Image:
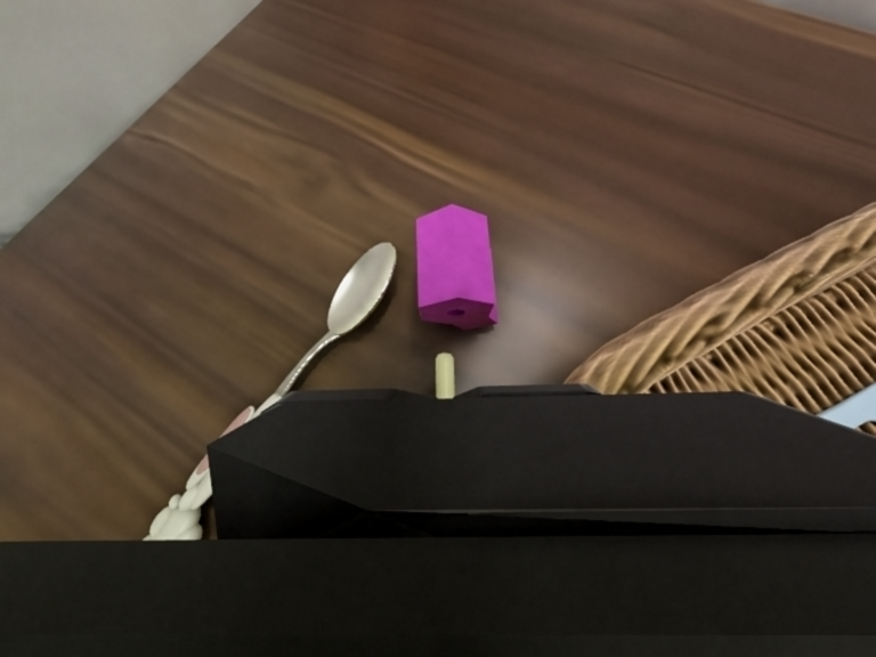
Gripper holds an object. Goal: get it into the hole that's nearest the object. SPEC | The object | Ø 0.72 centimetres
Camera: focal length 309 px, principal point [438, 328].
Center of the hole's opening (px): [455, 312]
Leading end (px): [444, 354]
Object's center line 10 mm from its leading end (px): [445, 378]
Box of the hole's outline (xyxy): [446, 309, 465, 315]
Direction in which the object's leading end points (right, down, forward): [-0.02, -0.93, 0.37]
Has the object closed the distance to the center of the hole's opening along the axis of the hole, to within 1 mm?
No
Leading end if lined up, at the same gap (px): [458, 354]
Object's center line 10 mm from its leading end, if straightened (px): [445, 378]
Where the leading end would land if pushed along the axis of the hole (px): [442, 312]
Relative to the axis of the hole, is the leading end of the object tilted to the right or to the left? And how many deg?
1° right
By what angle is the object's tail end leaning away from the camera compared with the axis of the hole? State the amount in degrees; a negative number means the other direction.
-6
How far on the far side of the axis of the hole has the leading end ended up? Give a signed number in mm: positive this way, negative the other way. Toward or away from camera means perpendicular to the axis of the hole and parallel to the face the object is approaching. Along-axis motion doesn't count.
-1.7
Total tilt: 6°
